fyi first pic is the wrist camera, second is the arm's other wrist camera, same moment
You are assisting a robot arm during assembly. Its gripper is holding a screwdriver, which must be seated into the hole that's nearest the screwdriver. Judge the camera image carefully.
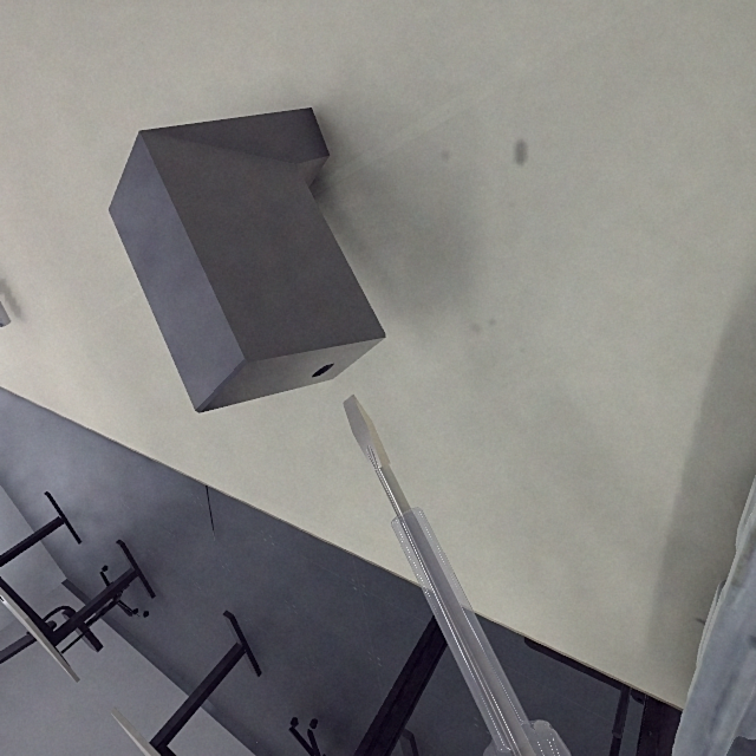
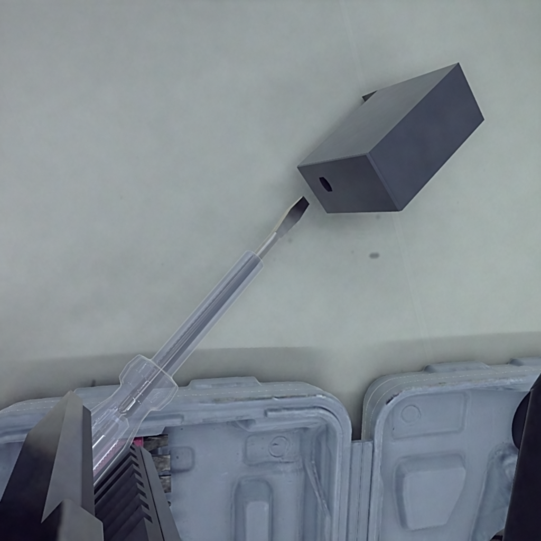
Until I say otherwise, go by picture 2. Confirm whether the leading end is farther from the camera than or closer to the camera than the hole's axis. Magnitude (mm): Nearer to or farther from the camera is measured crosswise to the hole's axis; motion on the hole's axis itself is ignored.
2.4 mm farther

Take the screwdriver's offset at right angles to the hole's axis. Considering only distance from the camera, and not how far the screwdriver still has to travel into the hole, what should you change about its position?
Move it closer to the camera

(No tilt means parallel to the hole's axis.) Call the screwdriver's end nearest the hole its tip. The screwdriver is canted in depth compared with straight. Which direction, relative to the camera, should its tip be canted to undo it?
Toward the camera

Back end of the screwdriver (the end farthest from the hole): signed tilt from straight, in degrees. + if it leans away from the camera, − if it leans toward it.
-2°

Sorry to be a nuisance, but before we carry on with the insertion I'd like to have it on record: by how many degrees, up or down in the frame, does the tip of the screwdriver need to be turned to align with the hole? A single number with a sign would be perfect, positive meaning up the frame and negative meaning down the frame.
-4°

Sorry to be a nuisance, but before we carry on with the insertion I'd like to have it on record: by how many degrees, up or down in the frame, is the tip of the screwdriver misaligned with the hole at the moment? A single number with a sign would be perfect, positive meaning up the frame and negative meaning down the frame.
+4°

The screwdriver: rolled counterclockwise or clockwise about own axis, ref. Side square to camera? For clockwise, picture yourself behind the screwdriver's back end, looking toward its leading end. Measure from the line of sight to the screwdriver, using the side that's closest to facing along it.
clockwise

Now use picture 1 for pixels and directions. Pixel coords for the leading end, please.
[348, 398]

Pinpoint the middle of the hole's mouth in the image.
[322, 370]

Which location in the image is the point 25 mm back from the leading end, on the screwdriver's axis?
[410, 525]

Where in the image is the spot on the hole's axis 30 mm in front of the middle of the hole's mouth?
[397, 522]

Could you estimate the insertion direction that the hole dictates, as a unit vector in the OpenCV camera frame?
[-0.45, -0.88, 0.17]

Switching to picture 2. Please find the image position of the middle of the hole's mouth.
[325, 184]

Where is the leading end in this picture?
[305, 200]

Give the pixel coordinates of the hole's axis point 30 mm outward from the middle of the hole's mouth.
[252, 256]

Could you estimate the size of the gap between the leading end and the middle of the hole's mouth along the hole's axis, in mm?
6.5

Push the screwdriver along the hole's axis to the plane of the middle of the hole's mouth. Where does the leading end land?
[320, 185]

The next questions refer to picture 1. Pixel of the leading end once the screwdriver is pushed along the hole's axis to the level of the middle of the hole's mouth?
[332, 367]
